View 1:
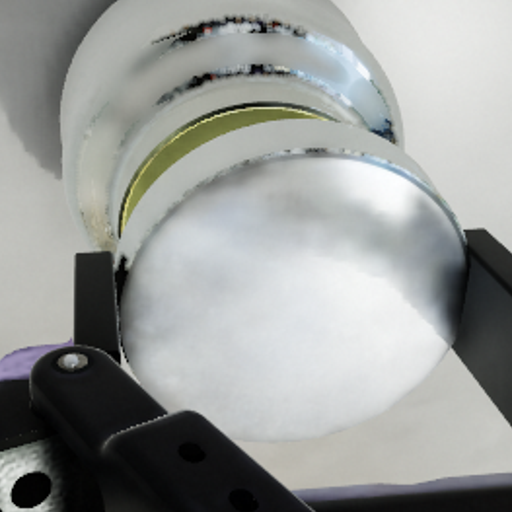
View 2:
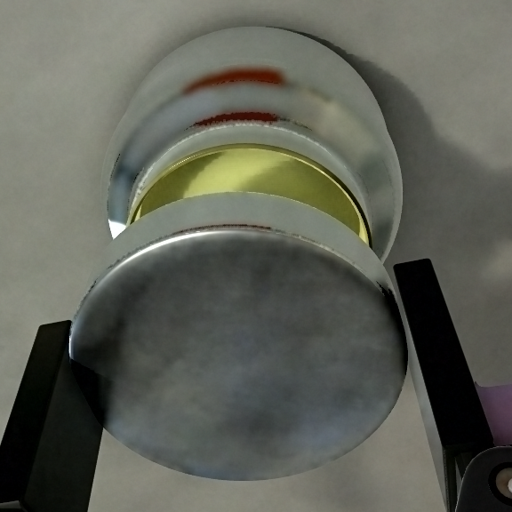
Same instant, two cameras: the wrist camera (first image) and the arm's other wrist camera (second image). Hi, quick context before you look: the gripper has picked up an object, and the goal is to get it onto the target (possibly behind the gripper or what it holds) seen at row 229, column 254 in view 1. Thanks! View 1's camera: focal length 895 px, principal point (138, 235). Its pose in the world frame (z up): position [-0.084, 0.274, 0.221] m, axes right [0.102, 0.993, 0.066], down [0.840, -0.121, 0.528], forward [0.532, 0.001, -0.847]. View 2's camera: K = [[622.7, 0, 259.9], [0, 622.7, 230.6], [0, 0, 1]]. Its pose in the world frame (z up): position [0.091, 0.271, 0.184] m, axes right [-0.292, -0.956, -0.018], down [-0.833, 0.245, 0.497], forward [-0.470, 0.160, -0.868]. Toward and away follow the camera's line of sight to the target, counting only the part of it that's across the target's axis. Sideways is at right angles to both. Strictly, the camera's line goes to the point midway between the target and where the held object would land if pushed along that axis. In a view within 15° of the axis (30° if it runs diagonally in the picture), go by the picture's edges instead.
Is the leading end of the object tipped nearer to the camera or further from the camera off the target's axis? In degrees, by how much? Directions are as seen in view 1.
Further, 1.1 deg
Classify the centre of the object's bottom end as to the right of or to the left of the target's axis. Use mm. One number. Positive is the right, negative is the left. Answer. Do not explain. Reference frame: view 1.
2.3
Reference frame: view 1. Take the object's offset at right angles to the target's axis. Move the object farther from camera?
Yes
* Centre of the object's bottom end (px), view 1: (281, 273)
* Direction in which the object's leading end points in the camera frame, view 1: [-0.07, -0.51, 0.86]
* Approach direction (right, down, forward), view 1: [-0.07, -0.53, 0.85]
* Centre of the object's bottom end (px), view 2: (240, 329)
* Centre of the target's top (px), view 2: (247, 261)
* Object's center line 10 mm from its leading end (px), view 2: (238, 363)
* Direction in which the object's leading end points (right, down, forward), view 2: [0.01, -0.51, 0.86]
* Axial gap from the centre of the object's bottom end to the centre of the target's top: 20.9 mm
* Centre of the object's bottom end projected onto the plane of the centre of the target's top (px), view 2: (244, 272)
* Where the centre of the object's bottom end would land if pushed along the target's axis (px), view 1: (261, 217)
